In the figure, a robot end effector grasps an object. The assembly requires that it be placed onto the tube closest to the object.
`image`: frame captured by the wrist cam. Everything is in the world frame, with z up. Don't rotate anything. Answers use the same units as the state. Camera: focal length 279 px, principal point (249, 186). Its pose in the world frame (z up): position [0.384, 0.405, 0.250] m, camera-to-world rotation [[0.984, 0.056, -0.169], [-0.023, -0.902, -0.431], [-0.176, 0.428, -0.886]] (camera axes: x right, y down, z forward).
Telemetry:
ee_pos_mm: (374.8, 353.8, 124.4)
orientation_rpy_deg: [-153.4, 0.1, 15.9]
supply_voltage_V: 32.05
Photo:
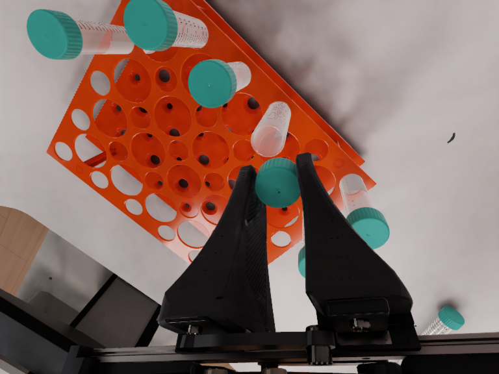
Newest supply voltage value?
32.05 V
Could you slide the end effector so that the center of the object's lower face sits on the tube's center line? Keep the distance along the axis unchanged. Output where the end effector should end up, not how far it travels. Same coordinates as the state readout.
(368.0, 369.3, 124.4)
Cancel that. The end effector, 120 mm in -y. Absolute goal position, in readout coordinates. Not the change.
(374.8, 233.8, 124.4)
